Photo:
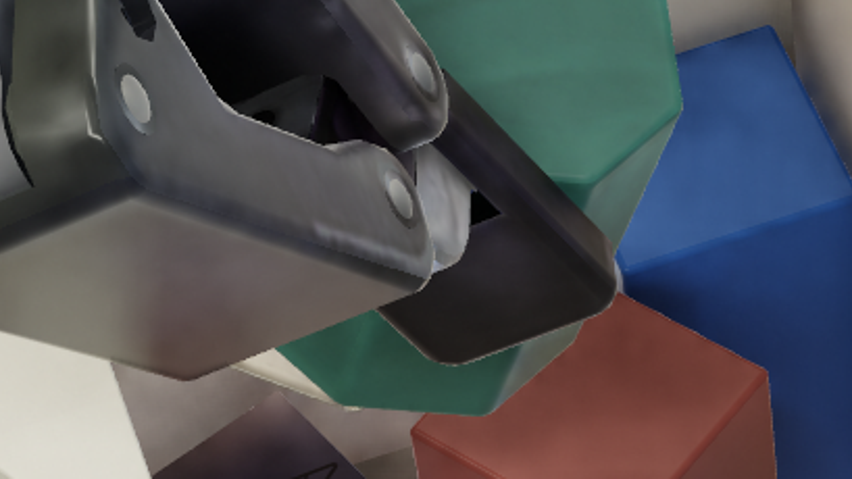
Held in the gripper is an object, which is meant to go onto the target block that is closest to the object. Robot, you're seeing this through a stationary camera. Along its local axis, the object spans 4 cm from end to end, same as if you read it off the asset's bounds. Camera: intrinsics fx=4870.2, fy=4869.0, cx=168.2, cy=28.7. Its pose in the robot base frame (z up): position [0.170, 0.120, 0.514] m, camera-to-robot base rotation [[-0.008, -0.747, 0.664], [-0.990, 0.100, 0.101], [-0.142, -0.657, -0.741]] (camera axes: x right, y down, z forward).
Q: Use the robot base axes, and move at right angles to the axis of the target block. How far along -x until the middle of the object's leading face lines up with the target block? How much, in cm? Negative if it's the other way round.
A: -1.0

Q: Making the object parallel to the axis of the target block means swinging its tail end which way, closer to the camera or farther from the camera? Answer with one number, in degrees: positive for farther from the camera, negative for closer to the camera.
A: 2

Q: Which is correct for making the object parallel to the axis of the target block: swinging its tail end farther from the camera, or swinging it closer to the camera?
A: farther

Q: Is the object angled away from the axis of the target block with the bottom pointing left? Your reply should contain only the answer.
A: yes

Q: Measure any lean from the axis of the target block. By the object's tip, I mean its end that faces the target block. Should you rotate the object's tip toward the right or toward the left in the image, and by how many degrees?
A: Toward the right, 20°

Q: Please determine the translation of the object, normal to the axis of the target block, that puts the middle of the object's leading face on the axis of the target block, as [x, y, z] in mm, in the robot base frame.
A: [9.8, -18.0, 0.0]

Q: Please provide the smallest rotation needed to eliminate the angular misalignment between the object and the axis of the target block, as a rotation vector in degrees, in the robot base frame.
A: [-20, 1, 0]

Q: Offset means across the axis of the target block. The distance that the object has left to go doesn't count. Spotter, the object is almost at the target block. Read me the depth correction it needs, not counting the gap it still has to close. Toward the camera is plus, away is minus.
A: -9 mm

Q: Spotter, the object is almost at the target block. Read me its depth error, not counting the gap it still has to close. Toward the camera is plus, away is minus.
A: +9 mm
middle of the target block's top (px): [588, 398]
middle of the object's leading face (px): [395, 266]
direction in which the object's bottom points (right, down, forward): [-0.21, 0.64, 0.74]
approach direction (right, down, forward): [0.14, 0.66, 0.74]
